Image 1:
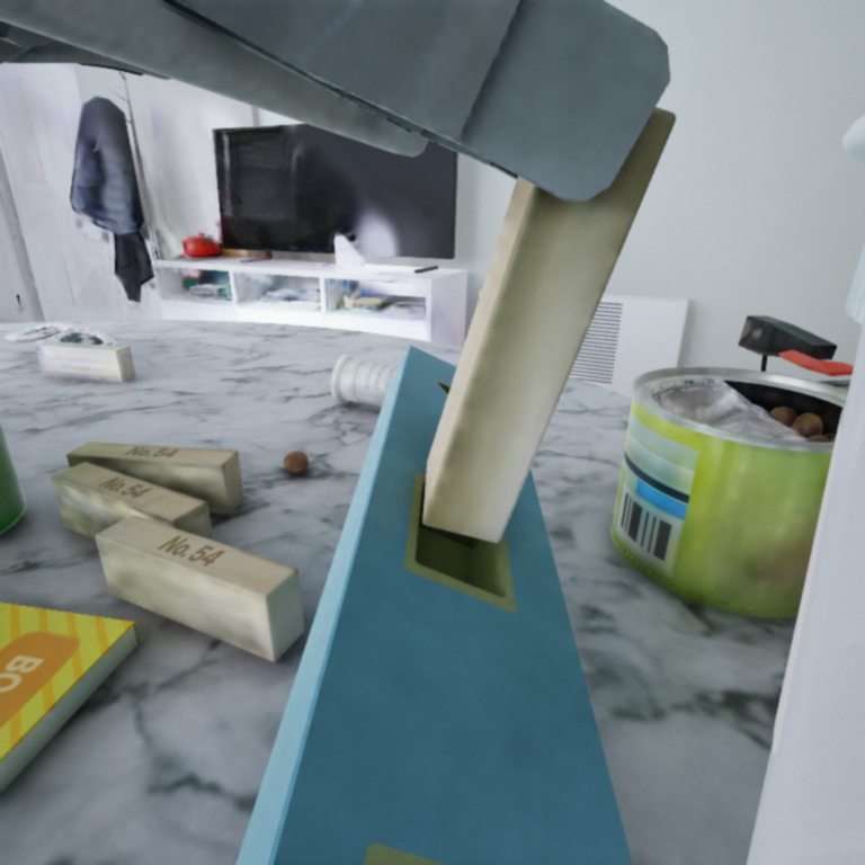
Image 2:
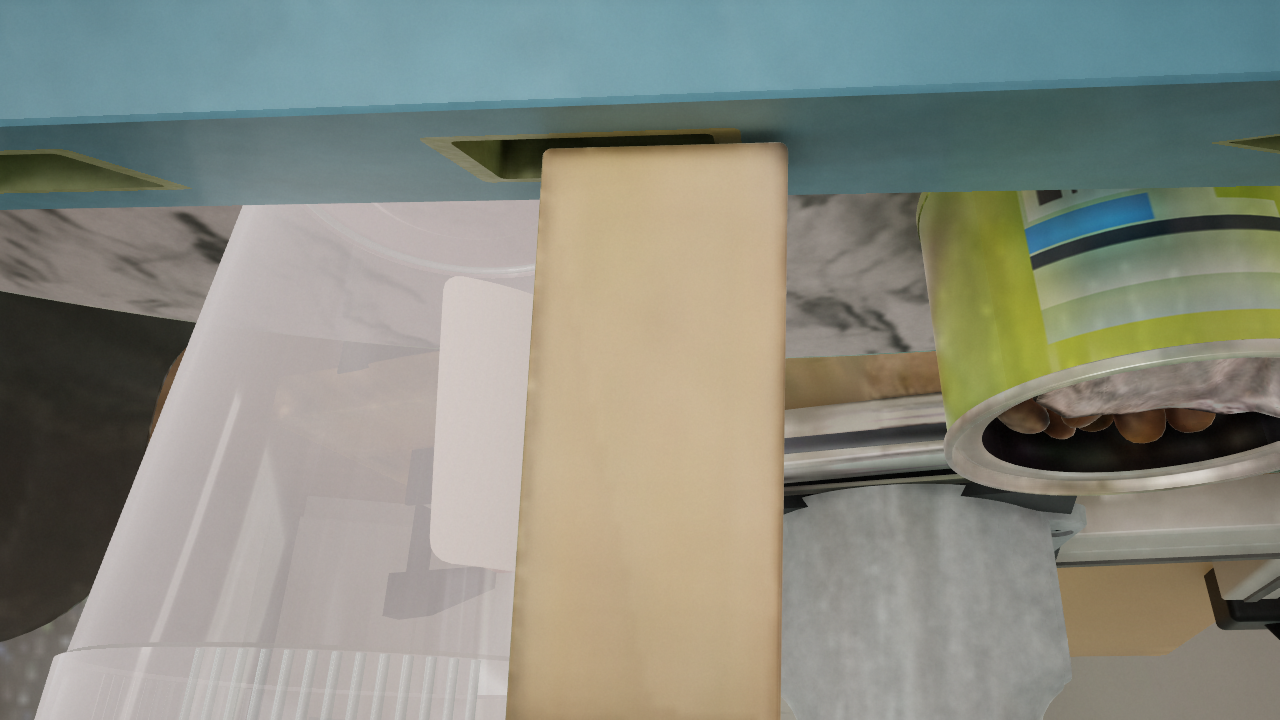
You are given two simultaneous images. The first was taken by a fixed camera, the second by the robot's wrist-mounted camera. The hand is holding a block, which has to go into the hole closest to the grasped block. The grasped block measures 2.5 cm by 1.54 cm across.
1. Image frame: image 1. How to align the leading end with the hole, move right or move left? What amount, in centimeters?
right, 0.37 cm
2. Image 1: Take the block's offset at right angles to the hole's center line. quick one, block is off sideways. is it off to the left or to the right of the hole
to the left
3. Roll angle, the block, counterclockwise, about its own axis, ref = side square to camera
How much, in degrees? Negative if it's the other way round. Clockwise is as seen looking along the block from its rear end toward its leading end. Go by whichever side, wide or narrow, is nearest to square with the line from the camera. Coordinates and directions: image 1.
12
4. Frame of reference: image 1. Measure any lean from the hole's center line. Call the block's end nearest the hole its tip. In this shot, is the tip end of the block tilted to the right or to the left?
It's tilted to the right.
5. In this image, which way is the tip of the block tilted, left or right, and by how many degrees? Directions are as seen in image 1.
Right, 9 degrees
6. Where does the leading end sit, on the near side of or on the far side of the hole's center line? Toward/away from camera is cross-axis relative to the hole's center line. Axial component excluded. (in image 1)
far side
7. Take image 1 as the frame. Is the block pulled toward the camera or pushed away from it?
pushed
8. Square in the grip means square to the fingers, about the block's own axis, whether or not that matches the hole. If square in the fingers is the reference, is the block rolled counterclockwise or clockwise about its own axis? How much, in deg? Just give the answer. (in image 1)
counterclockwise, 9 degrees
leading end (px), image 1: (459, 500)
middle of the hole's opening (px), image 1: (460, 533)
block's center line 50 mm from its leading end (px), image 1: (545, 262)
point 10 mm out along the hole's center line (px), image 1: (484, 495)
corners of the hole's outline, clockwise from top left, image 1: (423, 480), (495, 512), (506, 599), (414, 562)
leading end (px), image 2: (671, 172)
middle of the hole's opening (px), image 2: (594, 159)
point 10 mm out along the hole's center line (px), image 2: (593, 248)
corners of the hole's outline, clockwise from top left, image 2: (447, 141), (712, 133), (722, 174), (501, 179)
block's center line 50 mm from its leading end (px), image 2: (652, 650)
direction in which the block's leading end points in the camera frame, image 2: [0.04, -0.98, 0.17]
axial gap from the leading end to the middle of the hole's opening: 0.20 cm
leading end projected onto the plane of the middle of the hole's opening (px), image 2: (671, 154)
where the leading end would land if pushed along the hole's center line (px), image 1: (455, 507)
